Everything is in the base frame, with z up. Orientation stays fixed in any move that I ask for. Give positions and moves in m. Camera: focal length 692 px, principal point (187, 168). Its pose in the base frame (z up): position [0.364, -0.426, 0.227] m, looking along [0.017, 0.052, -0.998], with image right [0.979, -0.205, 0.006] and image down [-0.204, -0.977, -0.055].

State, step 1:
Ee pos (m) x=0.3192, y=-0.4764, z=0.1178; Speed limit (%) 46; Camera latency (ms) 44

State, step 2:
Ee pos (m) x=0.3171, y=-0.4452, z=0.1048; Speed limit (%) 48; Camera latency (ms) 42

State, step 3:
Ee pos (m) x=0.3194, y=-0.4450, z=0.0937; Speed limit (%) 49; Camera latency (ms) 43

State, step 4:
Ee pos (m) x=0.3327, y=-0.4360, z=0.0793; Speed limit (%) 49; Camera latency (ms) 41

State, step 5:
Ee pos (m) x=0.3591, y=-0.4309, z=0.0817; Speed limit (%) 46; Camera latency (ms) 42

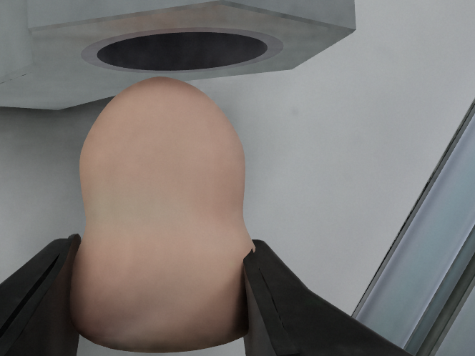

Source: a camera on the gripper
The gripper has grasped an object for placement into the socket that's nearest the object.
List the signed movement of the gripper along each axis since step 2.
x=0.0420, y=0.0143, z=-0.0231
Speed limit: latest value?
46%
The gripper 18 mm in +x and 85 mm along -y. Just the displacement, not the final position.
x=0.0180, y=-0.0850, z=0.0000
